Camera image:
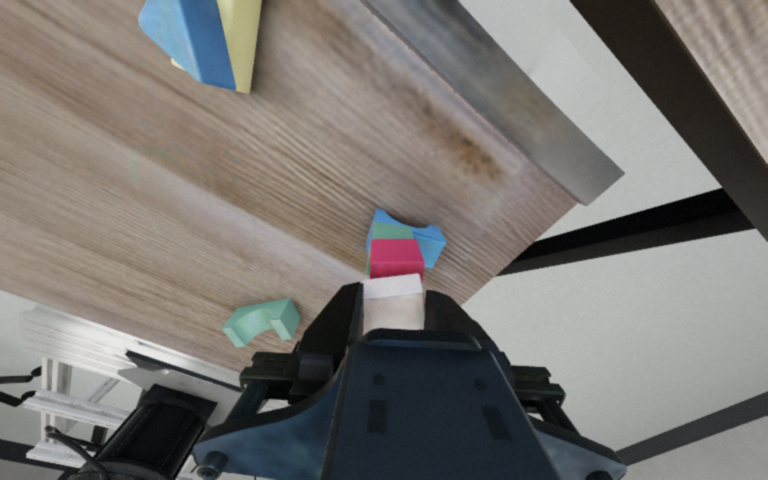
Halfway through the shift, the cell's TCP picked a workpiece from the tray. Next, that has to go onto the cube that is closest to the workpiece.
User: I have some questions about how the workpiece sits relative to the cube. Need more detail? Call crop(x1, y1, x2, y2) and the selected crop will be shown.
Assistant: crop(340, 220, 460, 340)
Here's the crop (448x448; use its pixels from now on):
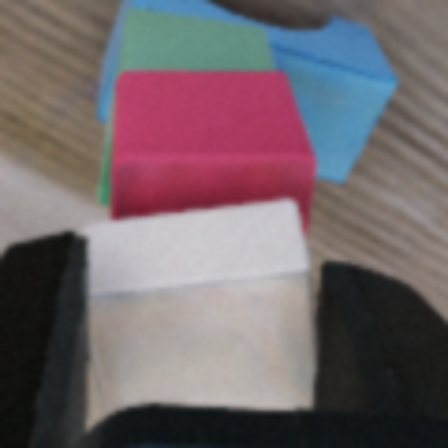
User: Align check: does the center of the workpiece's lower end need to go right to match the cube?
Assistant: yes
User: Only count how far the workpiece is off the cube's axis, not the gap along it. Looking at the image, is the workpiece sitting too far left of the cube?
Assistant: Yes
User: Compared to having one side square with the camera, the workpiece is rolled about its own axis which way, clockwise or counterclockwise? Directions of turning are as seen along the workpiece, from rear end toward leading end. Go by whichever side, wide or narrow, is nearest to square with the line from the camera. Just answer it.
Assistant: counterclockwise
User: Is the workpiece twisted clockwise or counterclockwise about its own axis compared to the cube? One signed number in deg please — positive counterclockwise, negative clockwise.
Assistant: 10
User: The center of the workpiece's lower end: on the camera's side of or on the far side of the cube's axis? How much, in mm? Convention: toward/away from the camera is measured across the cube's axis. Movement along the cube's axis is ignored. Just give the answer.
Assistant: 4.5 mm to the far side
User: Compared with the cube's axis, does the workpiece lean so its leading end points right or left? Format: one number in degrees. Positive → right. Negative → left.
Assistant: 1
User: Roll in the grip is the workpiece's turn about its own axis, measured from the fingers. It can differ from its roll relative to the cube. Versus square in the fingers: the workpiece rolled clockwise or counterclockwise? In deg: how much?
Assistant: 12° counterclockwise
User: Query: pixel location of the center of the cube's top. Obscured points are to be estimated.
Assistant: (209, 244)
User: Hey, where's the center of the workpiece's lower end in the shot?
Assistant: (200, 285)
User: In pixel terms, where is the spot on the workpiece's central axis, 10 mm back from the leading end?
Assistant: (203, 337)
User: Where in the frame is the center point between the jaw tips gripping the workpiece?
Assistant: (201, 326)
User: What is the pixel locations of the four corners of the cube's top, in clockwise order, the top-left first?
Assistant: (109, 157), (319, 160), (297, 322), (110, 320)
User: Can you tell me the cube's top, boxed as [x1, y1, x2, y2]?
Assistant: [109, 157, 319, 322]
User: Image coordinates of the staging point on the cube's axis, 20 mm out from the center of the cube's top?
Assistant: (217, 344)
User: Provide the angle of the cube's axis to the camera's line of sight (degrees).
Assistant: 39
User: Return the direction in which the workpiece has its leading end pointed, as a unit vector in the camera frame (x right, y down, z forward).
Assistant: [0.00, -0.49, 0.87]
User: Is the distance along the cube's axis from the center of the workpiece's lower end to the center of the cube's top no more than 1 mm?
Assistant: no
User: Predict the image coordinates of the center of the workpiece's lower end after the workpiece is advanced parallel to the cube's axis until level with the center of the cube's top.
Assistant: (199, 268)
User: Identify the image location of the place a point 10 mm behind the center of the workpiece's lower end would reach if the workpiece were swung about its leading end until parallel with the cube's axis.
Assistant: (204, 335)
